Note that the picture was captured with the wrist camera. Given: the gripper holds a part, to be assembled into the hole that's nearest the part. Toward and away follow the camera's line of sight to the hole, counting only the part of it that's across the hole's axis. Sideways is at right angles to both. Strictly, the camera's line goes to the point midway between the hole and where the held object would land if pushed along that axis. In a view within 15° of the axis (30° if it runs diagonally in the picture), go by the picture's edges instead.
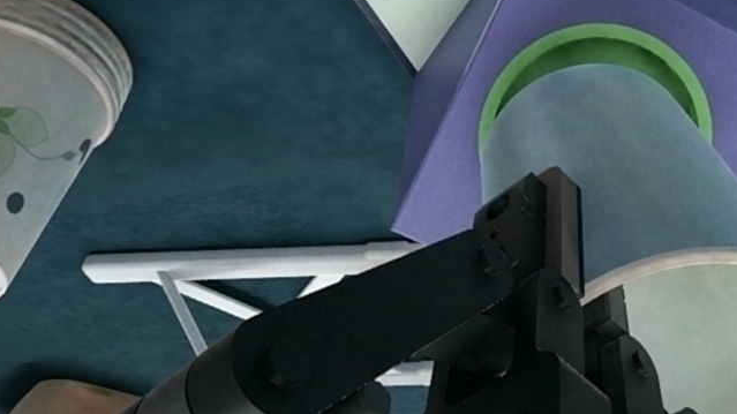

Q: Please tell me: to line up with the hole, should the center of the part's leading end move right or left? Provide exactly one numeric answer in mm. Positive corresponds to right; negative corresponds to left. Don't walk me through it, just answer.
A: 5
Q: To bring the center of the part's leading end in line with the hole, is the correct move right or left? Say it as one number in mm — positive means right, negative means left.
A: 5
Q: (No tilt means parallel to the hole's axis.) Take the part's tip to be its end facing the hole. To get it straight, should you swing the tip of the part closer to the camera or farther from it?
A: farther
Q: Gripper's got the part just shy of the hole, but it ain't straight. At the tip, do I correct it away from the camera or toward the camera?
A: Away
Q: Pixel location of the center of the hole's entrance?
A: (596, 142)
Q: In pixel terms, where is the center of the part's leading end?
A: (585, 157)
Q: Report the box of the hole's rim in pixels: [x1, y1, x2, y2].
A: [491, 37, 699, 240]
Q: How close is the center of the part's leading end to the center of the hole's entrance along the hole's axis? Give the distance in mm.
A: 10 mm
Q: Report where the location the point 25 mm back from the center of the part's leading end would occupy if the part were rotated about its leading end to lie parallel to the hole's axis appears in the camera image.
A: (595, 179)
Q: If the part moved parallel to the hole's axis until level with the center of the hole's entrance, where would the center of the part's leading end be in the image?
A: (581, 149)
